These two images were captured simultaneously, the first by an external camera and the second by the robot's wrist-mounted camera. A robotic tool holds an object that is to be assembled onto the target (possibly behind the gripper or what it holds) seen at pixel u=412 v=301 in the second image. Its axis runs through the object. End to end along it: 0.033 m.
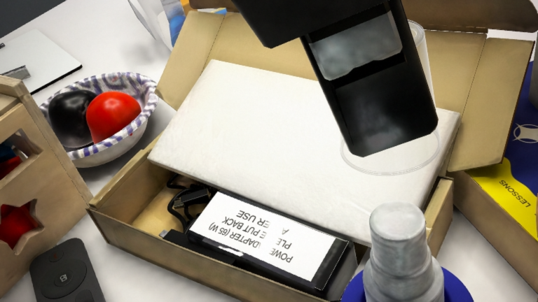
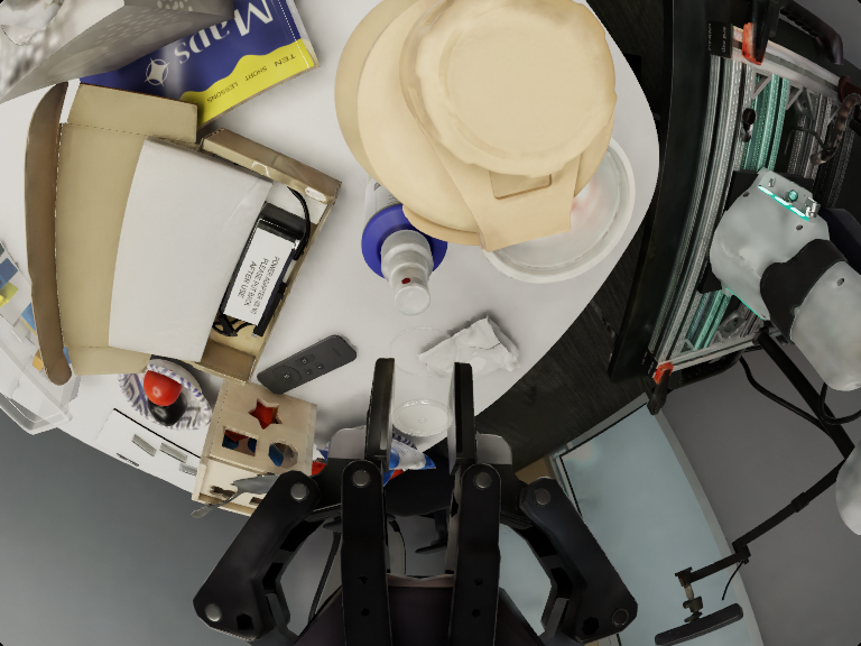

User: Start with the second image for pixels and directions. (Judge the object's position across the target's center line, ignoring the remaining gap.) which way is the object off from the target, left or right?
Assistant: right
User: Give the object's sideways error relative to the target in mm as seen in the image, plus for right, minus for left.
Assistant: +1.6 mm
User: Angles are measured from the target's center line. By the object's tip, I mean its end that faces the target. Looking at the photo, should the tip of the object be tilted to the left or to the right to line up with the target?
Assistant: To the left.
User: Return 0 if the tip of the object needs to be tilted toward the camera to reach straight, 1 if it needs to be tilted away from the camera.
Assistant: 0
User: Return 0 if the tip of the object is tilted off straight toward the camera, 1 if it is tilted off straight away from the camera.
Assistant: 1
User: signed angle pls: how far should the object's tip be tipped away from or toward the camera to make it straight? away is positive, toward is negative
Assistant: -2°
